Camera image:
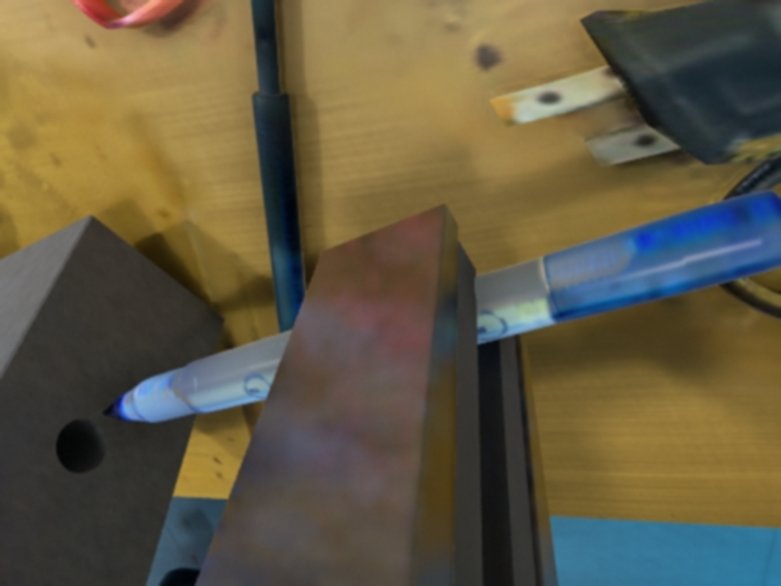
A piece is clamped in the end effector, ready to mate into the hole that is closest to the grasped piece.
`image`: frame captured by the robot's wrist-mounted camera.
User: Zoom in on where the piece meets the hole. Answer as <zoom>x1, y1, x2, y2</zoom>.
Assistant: <zoom>0, 280, 240, 520</zoom>
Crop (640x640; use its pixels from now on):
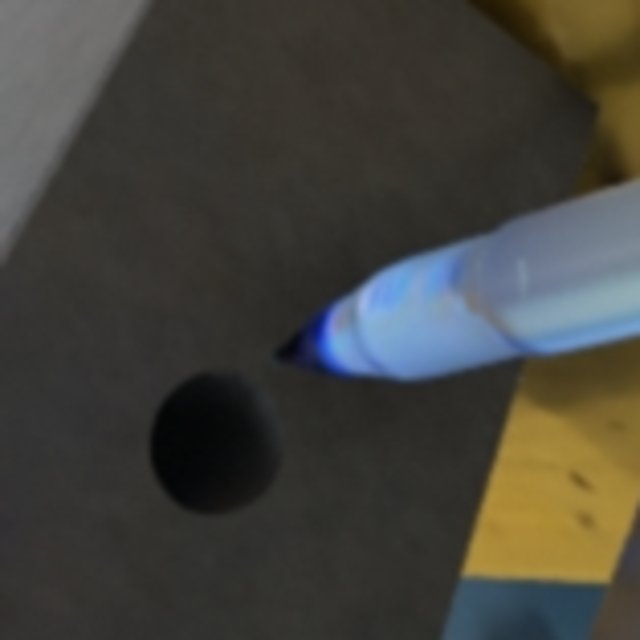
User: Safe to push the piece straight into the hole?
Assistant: Not yet. Move the piece 5 mm down in the image and 3 mm toward the camera. Then guide it straight in.
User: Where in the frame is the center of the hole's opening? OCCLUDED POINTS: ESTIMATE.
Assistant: (220, 441)
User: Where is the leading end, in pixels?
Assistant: (276, 357)
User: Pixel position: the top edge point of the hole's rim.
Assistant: (207, 371)
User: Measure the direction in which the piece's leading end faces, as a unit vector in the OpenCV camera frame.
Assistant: [-0.87, 0.27, 0.42]
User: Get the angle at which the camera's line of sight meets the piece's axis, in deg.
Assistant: 36°
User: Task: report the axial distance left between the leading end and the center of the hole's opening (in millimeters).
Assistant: 4 mm
